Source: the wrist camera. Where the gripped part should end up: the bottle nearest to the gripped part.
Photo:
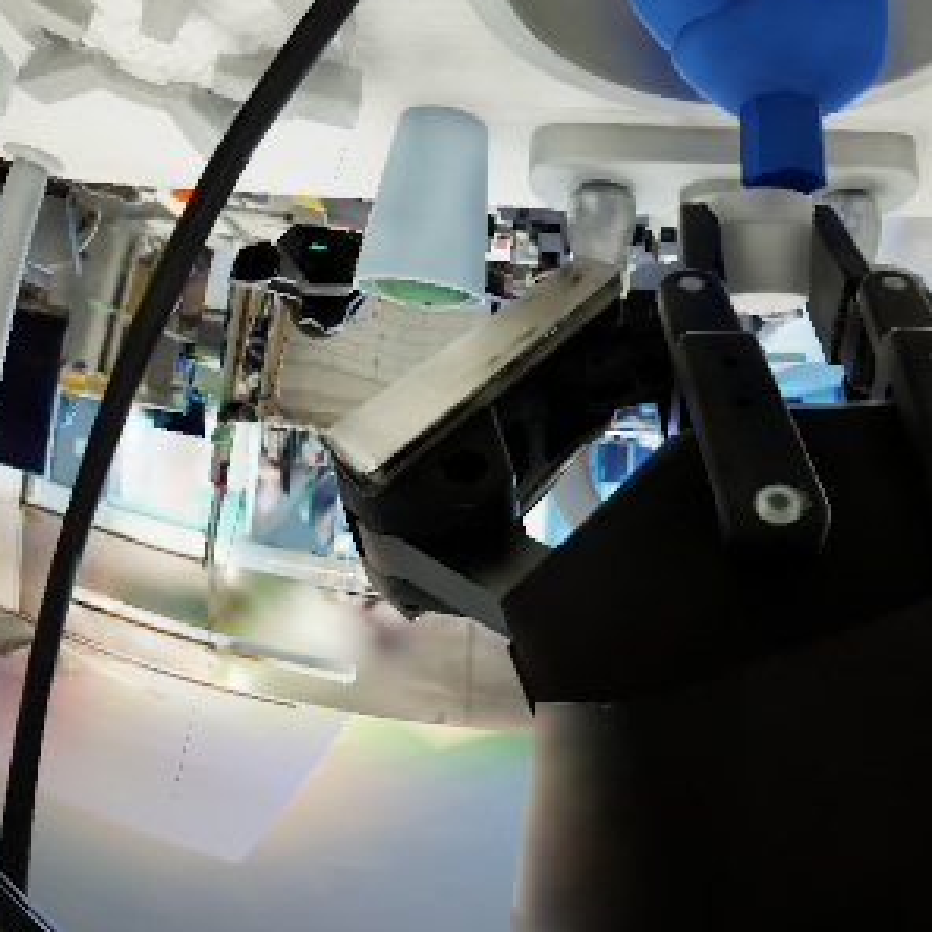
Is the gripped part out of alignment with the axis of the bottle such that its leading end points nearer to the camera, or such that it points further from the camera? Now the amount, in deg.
Further, 2°

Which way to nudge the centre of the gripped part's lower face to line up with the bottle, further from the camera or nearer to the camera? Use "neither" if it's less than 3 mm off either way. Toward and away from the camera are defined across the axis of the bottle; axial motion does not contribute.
Nearer

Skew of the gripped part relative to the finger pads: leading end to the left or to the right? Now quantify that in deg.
Right, 1°

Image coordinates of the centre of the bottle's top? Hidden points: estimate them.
[784, 184]

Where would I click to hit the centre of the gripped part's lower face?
[759, 207]

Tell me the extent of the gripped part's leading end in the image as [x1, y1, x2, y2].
[705, 186, 813, 226]

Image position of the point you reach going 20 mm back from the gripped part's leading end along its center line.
[761, 291]

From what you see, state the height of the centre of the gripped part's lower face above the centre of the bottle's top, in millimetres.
3.4 mm

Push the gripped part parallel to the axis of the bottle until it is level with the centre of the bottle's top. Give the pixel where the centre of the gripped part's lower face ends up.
[759, 194]

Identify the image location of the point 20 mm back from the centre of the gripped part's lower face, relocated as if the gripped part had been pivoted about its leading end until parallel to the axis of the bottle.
[761, 291]

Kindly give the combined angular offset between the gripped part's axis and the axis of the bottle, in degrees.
2°
